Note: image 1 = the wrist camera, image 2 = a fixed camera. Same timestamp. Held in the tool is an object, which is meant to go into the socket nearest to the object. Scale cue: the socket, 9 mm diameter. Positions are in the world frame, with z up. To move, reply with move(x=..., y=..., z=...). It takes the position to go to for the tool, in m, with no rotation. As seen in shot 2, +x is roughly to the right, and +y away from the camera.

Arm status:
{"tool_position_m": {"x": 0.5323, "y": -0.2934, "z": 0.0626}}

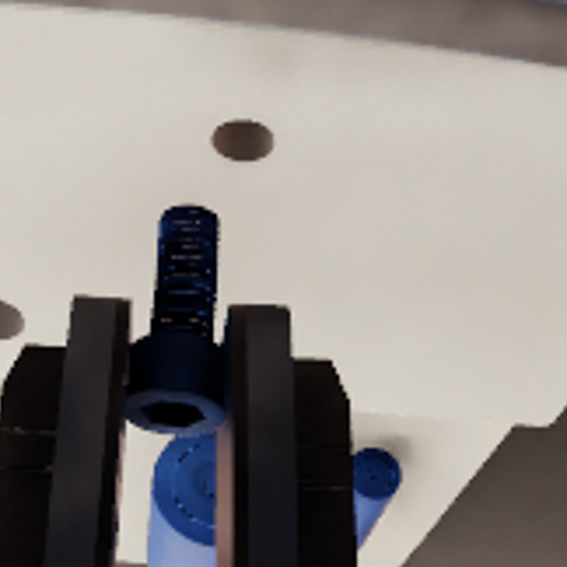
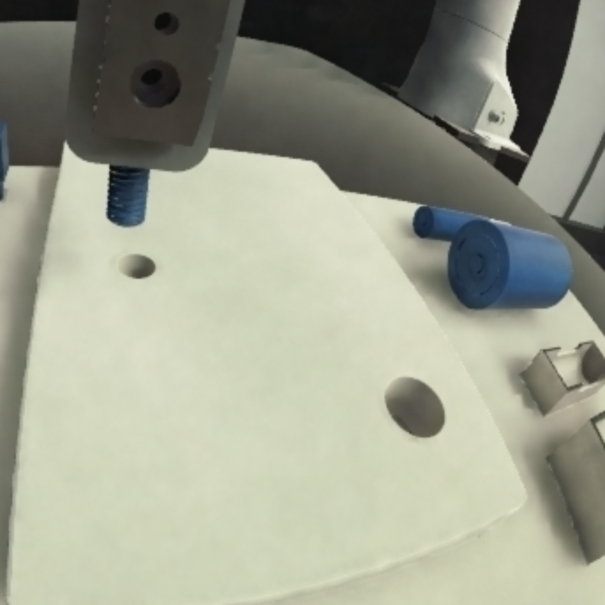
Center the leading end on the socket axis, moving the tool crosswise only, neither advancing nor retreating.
move(x=0.5349, y=-0.2860, z=0.0626)
